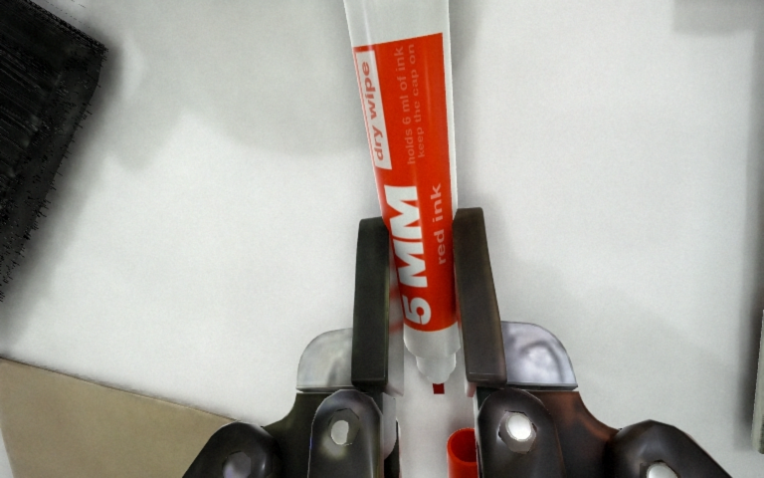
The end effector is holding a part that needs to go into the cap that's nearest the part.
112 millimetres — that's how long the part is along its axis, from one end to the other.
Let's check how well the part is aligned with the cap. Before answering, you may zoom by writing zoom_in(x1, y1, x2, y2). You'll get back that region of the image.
zoom_in(330, 228, 580, 478)
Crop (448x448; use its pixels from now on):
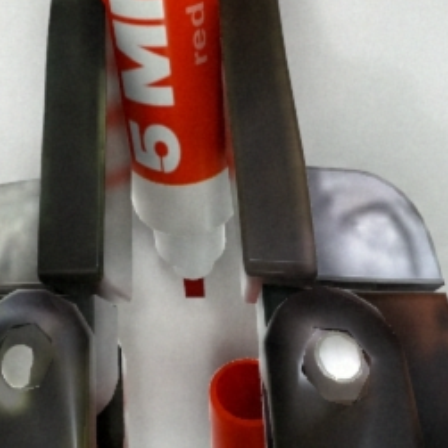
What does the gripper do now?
Tilt the part's rear end 10° away from the camera, pivoting on its leading end. Shift the part 6.9 mm right and 2.3 mm away from the camera. Then slide it straight in.
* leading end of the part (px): [195, 290]
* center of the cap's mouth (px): [249, 390]
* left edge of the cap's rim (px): [216, 392]
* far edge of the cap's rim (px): [244, 363]
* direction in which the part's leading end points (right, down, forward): [0.15, 0.86, 0.48]
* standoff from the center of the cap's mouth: 25.8 mm
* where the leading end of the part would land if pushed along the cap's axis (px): [212, 403]
